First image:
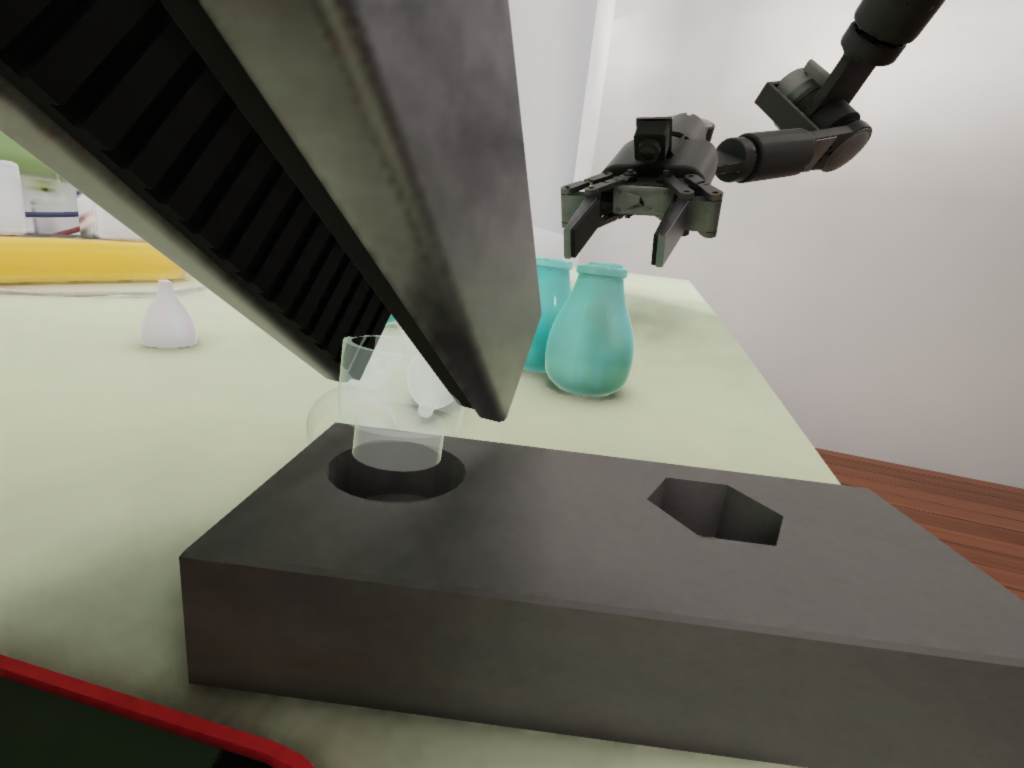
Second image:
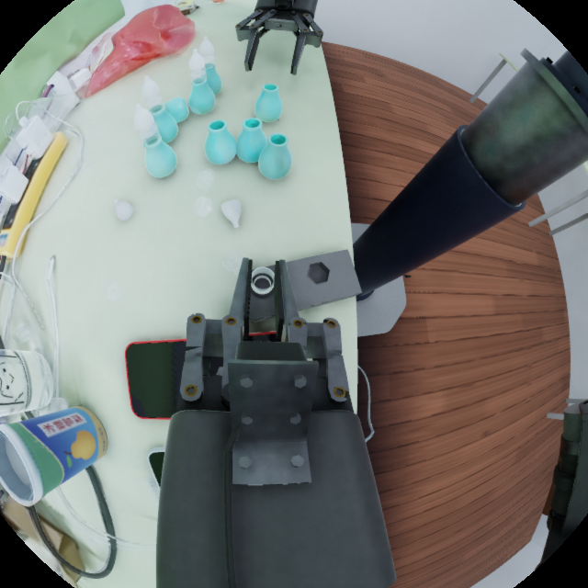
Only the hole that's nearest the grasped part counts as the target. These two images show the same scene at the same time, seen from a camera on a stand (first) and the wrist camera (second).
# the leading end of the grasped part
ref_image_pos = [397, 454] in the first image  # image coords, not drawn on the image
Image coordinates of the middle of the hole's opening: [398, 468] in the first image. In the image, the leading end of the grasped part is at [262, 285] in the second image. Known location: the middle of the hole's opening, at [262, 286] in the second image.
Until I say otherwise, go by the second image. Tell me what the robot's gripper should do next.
Swing the grasped part's top 5 deg down in the image, pivoting on its bottom. Then slide it straight in.
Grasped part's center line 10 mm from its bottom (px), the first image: [404, 395]
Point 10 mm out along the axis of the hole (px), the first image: [401, 411]
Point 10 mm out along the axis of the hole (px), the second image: [262, 283]
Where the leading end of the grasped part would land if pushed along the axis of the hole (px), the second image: [262, 286]
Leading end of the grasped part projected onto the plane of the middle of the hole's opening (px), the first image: [396, 468]

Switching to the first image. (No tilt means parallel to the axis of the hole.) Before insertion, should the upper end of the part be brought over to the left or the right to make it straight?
left
